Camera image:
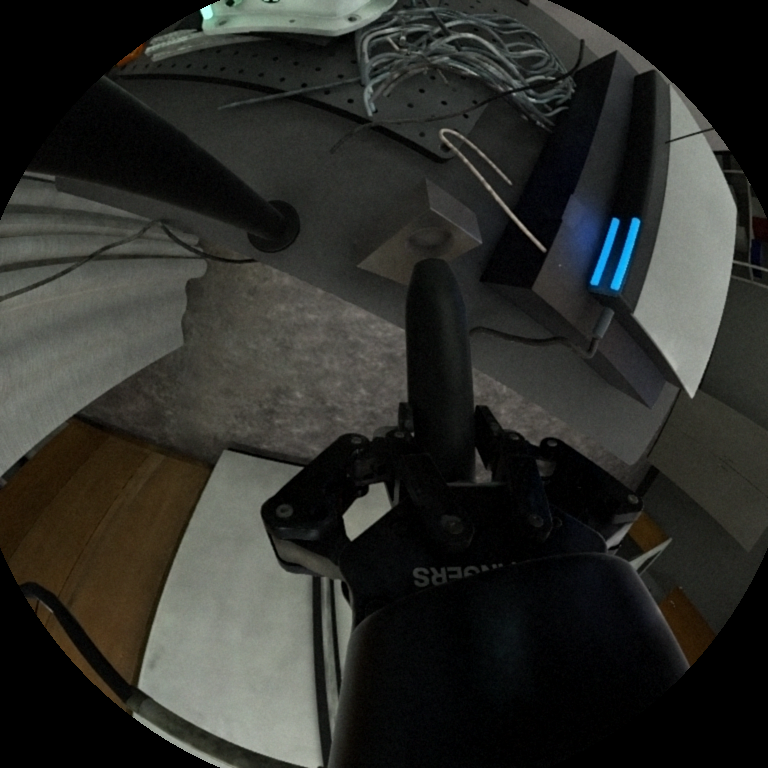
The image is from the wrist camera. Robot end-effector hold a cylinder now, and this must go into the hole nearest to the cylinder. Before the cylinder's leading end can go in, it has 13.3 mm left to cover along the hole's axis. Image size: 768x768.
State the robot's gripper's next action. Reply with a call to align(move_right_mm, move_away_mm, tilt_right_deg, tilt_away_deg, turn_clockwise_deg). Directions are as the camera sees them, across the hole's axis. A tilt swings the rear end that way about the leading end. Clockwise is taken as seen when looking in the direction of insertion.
align(0.9, -7.5, 0, -4, 0)
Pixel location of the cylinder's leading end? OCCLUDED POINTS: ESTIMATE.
[431, 266]
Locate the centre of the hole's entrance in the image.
[430, 243]
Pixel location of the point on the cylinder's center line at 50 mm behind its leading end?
[437, 338]
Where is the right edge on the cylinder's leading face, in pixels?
[450, 264]
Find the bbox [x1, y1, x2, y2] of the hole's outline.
[404, 227, 455, 258]
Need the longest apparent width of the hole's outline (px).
51 px
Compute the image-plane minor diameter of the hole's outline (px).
30 px
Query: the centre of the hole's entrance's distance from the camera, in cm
19.7 cm
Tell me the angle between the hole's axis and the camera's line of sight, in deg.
51.8 degrees
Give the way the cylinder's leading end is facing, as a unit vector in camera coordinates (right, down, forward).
[-0.03, -0.99, 0.12]
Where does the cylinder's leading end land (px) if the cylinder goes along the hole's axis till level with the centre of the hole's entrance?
[429, 250]
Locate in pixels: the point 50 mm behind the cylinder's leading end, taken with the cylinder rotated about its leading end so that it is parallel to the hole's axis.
[437, 336]
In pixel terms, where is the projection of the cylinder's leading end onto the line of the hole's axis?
[432, 259]
